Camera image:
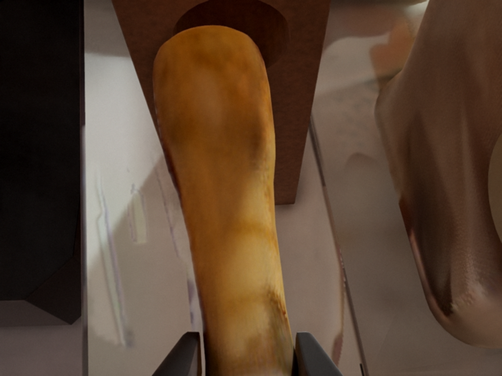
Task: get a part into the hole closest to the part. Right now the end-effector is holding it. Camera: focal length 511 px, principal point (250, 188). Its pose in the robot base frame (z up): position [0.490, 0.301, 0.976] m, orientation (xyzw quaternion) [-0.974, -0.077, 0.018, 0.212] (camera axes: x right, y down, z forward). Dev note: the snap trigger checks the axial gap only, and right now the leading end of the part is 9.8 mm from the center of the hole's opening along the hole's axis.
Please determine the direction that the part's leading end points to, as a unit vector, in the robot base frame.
[-0.29, 0.91, 0.28]
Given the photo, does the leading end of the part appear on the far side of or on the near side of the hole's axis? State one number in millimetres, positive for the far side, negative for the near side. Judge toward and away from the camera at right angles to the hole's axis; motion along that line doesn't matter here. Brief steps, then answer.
Leading end at (204, 36), hole at (231, 41)
Gap along the axis ≈ 9.8 mm
Pushed straight in, it lands at (202, 4)
Its miss has a component of 38.6 px to the near side
Scale that way ≈ 2.89 px/mm
Offset = 38.6 / 2.89 = 13.4 mm
Final answer: -13.4
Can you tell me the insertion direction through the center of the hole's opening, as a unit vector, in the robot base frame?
[-0.23, 0.97, 0.00]
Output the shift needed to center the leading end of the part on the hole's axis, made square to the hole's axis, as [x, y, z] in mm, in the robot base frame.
[6.1, 1.4, -13.5]
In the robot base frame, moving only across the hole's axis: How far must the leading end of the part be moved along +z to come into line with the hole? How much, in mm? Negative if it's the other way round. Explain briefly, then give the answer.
Move right ≈ 6.5 mm, along [0.97, 0.23, -0.02]
Move to the far side ≈ 13.4 mm, along [-0.02, 0.00, -1.00]
z: 6.5 × -0.02 + 13.4 × -1.0 = -13.5 mm
Final answer: -13.5
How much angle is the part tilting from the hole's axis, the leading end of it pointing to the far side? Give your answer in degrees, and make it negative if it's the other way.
-16
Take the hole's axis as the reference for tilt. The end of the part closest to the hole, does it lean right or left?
It leans left.
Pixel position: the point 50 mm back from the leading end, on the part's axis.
(235, 258)
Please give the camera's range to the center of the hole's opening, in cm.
13.7 cm
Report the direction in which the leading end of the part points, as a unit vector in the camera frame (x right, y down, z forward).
[-0.15, -0.98, 0.14]
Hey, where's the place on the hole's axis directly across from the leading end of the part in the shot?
(233, 72)
